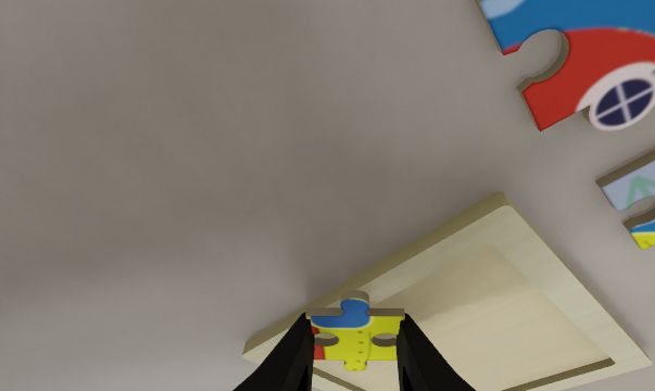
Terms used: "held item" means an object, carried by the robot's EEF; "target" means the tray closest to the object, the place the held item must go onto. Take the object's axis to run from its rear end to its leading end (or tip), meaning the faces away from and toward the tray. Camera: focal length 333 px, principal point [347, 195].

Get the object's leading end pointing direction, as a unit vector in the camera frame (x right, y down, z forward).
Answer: [0.02, -0.64, 0.76]
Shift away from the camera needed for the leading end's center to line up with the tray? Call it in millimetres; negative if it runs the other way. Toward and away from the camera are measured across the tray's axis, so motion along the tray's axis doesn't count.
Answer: 25.6
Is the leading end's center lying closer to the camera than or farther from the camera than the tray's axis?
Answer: Closer
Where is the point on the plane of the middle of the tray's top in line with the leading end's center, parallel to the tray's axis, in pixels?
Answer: [355, 321]
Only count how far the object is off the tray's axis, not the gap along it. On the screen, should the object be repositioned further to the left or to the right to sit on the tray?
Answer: It should be repositioned further to the right.
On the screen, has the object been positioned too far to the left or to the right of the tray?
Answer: It has been positioned too far to the left.
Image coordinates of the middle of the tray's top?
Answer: [443, 353]
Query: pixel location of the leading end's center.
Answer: [355, 332]
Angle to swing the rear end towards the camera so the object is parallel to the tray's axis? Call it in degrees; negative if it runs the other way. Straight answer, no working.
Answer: 1
